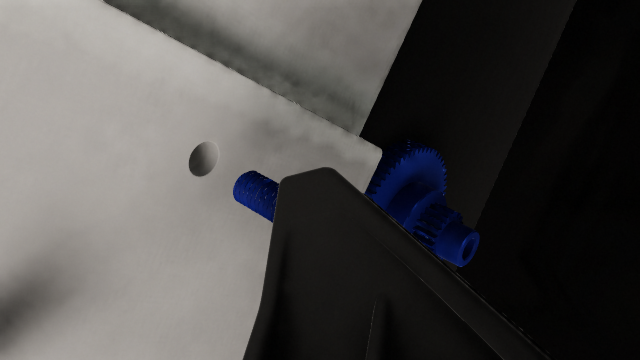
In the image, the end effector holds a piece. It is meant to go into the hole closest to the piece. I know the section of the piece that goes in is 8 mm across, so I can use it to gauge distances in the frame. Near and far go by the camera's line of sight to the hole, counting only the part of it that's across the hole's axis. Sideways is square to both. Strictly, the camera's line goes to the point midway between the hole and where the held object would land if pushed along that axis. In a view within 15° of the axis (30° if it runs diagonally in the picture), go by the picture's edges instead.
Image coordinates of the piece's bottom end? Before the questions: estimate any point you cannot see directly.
(246, 186)
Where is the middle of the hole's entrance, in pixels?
(204, 159)
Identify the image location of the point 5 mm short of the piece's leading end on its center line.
(260, 194)
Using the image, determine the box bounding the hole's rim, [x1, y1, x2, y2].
[189, 141, 219, 176]
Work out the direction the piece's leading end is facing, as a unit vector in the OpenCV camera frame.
[-0.72, -0.37, 0.58]
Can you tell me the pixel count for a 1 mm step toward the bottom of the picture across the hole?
4.1
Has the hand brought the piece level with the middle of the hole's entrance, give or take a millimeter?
No
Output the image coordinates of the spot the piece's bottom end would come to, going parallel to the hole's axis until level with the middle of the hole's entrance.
(198, 159)
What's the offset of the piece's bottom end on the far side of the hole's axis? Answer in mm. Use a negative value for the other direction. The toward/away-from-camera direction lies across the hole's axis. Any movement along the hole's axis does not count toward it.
-1.8
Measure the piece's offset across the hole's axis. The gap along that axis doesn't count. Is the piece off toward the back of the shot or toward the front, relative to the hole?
Toward the front
